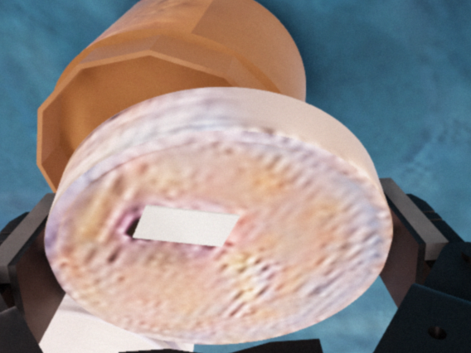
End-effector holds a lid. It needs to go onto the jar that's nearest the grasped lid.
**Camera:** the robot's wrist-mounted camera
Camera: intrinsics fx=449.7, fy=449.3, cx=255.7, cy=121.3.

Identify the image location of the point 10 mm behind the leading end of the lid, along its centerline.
(223, 245)

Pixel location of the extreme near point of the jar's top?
(198, 60)

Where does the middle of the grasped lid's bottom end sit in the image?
(223, 215)

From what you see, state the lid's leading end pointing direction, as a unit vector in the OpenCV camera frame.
[-0.07, -0.61, 0.79]

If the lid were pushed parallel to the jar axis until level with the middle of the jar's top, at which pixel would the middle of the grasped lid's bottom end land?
(229, 191)

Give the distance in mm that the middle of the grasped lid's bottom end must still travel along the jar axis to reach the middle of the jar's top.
10 mm

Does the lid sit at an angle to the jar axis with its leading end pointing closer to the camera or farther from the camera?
closer

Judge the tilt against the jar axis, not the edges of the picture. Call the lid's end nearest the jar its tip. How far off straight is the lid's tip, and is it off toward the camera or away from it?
3.1°, toward the camera

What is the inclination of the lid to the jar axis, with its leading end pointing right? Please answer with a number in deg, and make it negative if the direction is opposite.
-11.9

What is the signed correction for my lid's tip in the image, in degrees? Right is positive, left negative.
11.9°

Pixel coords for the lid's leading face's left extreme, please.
(60, 187)

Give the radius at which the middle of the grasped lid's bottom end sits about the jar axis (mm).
20 mm
